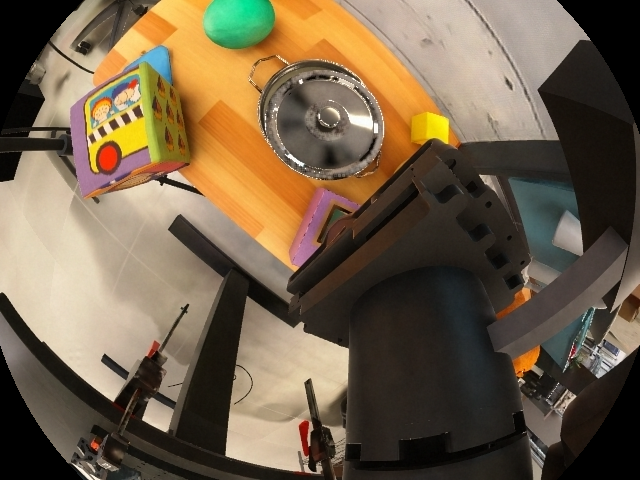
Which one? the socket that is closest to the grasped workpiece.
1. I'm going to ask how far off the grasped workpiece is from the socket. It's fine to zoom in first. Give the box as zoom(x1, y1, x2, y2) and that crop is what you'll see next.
zoom(290, 170, 390, 270)
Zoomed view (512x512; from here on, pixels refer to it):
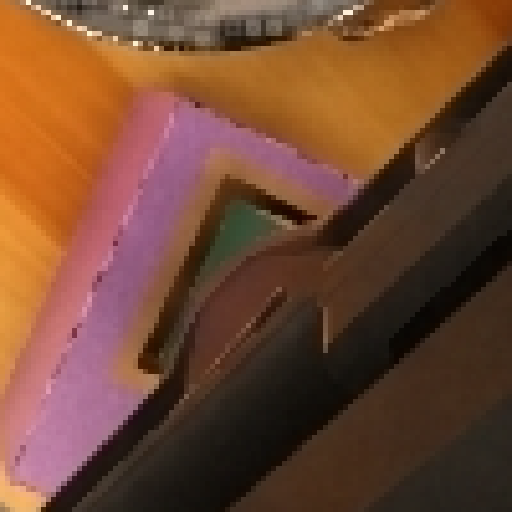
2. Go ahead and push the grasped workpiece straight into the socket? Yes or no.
Yes. It's lined up and straight, so guide it straight in.
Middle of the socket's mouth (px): (271, 310)
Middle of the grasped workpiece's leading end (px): (272, 310)
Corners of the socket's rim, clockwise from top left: (224, 172), (402, 257), (313, 438), (134, 366)
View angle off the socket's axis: 22°
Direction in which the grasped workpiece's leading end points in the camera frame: [-0.19, -0.28, 0.94]
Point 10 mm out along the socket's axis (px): (289, 325)
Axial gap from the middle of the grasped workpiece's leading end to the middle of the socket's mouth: 1.2 mm
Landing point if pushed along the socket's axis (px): (270, 309)
